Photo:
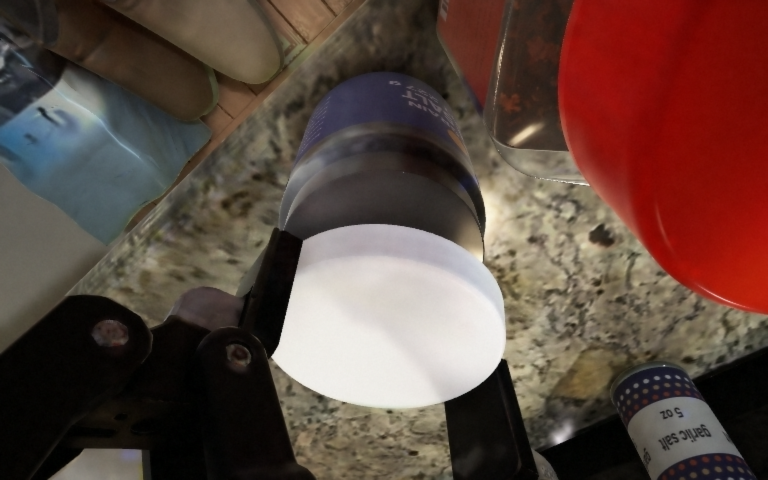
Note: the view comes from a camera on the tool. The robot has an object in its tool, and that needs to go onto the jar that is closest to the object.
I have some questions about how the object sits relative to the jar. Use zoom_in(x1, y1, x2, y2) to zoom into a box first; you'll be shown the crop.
zoom_in(230, 70, 630, 470)
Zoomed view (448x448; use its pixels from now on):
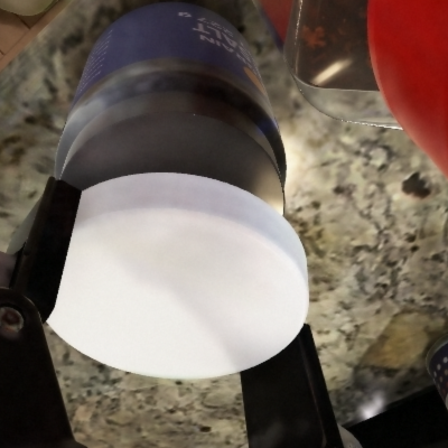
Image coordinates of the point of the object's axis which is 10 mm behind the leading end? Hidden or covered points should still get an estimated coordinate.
(167, 304)
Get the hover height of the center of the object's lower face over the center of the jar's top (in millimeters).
8.7
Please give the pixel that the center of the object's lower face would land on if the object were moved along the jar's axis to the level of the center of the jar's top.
(171, 249)
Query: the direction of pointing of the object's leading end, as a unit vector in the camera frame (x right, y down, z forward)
[0.10, -0.66, 0.74]
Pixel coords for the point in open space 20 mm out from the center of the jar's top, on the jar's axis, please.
(171, 271)
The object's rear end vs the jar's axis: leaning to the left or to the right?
left
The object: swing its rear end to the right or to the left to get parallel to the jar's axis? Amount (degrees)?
7 degrees right
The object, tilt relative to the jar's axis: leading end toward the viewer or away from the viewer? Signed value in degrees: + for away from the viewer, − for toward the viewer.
-7
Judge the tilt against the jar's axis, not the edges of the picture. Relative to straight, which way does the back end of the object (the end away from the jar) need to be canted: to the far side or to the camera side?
Camera side
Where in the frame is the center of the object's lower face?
(172, 271)
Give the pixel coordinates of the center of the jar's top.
(170, 216)
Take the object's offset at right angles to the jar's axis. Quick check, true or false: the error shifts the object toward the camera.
False
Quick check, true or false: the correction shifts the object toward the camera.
True
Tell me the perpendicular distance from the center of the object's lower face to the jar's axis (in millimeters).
10.9
